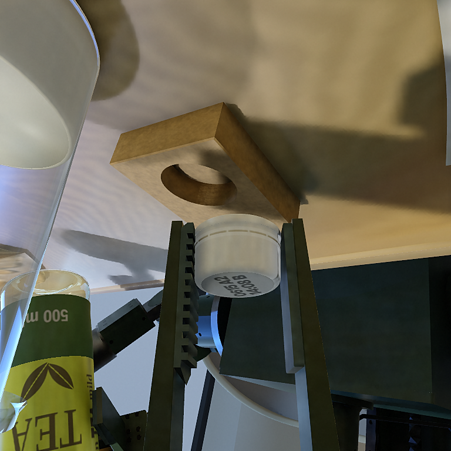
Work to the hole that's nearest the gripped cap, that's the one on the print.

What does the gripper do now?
Tilt the gripped cap's rear end 10° left and 6° away from the camera, pivoting on its leading end. Shift the gripped cap 18.7 mm left and 12.5 mm away from the camera. Then guide it straight in.
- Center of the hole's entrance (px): (199, 186)
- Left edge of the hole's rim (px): (160, 177)
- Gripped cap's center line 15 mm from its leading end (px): (237, 272)
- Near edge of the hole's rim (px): (201, 165)
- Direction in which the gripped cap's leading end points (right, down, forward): [0.01, -0.87, 0.49]
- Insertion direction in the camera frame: [0.19, -0.89, 0.41]
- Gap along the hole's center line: 22.9 mm
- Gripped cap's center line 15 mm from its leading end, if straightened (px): (229, 273)
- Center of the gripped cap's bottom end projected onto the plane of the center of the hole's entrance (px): (247, 181)
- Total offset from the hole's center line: 22.5 mm
